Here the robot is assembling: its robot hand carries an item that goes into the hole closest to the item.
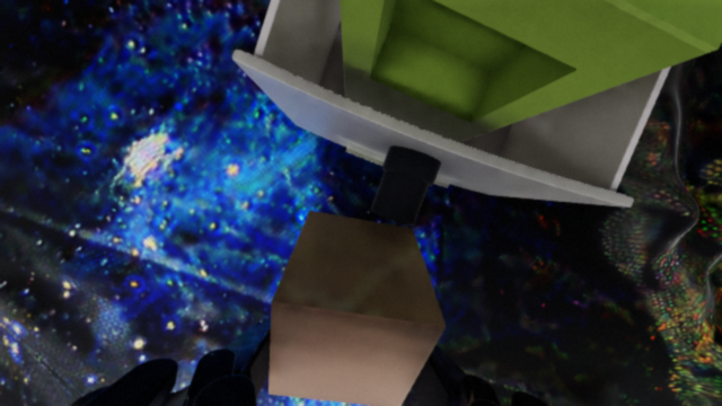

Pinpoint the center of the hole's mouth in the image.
(443, 75)

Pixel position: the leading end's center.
(362, 254)

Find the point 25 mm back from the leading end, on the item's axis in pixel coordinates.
(352, 294)

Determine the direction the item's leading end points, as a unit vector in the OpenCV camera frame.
[0.20, -0.87, -0.45]

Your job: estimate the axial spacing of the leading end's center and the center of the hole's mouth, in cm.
8.3

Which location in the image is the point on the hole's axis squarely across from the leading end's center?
(368, 257)

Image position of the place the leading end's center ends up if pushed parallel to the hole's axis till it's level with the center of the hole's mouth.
(436, 71)

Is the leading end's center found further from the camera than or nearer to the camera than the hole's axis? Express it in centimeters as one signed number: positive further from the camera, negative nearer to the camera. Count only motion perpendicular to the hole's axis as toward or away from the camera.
-0.1

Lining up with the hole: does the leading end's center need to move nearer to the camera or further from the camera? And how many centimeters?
0.1 cm further

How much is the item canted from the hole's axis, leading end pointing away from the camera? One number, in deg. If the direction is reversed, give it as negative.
-24

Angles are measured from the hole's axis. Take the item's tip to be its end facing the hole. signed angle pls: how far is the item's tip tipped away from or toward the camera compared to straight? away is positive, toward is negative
-24°

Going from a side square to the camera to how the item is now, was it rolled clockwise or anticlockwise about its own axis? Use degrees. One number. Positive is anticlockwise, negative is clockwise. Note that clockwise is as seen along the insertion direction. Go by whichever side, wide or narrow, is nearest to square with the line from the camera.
-9

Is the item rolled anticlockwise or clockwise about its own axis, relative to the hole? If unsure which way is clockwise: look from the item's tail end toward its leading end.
clockwise

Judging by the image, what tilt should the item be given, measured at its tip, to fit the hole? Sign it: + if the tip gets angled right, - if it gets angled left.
6°

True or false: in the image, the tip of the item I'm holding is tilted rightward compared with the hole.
False

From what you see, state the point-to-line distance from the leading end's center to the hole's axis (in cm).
0.3
